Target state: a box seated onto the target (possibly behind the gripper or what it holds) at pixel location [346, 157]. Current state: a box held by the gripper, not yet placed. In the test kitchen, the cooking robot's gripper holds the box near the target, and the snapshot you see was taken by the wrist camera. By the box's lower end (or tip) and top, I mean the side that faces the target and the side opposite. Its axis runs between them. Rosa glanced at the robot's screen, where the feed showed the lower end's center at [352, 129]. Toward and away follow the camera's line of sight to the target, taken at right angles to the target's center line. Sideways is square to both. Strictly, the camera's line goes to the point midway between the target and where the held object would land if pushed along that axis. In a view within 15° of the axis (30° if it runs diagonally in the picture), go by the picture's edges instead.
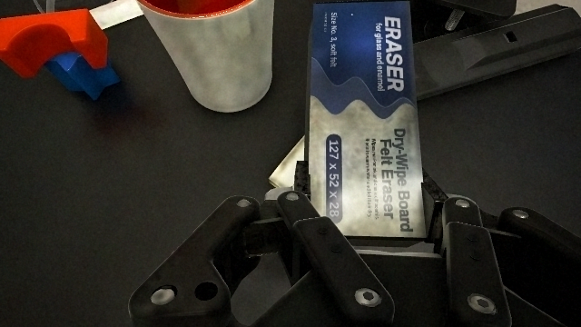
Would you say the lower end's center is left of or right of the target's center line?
left
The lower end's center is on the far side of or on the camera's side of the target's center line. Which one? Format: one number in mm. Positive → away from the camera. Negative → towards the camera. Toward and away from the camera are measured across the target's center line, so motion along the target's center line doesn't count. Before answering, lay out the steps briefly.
Lower end at [352, 129], target at [346, 157]
Gap along the axis ≈ 66.6 mm
Pushed straight on, it lands at [336, 172]
Its miss has a component of 17.5 px towards the camera
Scale that way ≈ 1.2 px/mm
Offset = 17.5 / 1.2 = 14.6 mm
So: -14.6
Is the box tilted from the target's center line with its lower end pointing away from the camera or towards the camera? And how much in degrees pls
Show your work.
Lower end at [352, 129]
20 mm back along its center line: [356, 114]
If it were straight, that would be at [359, 111]
The difference has a component of 3.9 px towards the camera
At about 1.67 px/mm, that's 3.9 / 1.67 = 2.3 mm
Its top leans asin(2.3 / 20) = 7° that way, so its lower end points away from the camera
So: away, 7°
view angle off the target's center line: 26°
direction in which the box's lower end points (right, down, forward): [0.07, 0.30, 0.95]
